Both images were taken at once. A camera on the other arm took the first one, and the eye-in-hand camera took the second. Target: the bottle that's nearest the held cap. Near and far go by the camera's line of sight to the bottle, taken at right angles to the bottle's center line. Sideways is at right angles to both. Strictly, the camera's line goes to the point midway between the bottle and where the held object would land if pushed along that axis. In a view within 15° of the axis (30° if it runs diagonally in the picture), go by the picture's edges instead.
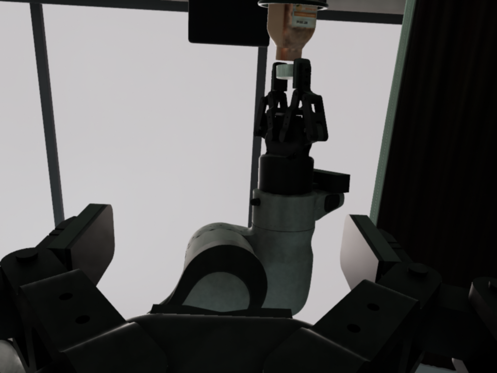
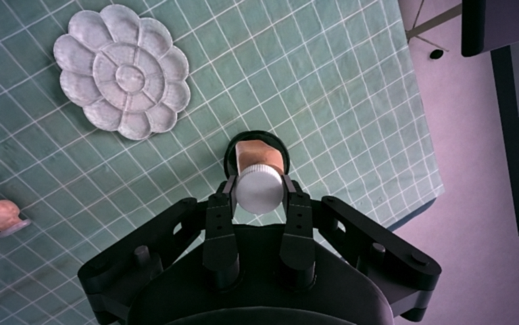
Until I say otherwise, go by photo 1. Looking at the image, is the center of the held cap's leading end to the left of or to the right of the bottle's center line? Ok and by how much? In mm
5.6 mm right
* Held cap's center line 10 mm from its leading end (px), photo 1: (291, 73)
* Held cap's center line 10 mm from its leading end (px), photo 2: (259, 190)
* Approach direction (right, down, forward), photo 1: [0.05, -0.94, -0.33]
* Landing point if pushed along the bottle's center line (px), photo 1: (292, 60)
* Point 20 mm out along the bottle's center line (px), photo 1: (286, 75)
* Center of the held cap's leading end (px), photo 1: (291, 66)
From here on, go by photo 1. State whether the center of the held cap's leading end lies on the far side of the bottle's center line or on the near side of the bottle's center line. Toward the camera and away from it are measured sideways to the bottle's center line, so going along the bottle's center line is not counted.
Near side
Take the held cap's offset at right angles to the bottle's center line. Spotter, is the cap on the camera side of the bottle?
Yes
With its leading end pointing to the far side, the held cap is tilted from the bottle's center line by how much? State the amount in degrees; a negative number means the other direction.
10
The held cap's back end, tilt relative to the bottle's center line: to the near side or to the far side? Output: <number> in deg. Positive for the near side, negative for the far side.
10
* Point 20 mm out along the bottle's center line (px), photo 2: (273, 190)
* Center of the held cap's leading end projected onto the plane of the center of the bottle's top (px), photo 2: (258, 183)
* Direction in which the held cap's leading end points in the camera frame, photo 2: [0.00, -0.29, 0.96]
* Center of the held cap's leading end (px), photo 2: (259, 185)
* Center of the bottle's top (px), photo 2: (268, 182)
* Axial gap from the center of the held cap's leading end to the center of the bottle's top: 6.5 mm
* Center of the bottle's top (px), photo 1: (288, 60)
